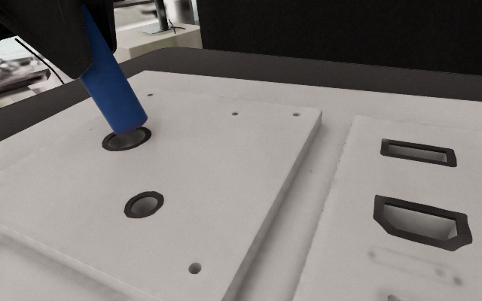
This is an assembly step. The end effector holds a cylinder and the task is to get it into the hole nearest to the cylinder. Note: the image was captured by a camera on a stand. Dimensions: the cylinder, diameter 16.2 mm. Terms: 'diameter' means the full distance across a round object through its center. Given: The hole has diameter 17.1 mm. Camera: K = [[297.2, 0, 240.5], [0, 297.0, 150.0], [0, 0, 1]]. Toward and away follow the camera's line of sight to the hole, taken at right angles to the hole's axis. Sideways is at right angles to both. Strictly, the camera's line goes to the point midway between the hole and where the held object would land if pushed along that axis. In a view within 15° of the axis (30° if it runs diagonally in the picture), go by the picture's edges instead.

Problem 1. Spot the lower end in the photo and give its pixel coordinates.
(132, 125)

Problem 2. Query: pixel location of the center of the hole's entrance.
(126, 138)

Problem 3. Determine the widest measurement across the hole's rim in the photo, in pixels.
40 px

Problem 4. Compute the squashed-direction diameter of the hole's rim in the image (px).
17 px

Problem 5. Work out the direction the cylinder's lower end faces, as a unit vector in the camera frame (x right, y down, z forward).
[0.33, 0.81, 0.49]

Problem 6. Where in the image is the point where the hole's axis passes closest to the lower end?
(123, 128)

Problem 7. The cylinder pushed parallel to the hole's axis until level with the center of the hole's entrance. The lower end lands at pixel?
(135, 135)

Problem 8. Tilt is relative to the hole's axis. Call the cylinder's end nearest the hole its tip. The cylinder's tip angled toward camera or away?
toward

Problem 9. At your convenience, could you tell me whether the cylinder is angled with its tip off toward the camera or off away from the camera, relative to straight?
Toward

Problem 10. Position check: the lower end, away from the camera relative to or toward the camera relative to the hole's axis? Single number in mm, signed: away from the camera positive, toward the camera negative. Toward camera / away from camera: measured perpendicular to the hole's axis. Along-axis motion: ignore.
+0.3

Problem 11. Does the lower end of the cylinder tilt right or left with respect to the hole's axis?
right

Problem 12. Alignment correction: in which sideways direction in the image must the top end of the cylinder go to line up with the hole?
Right
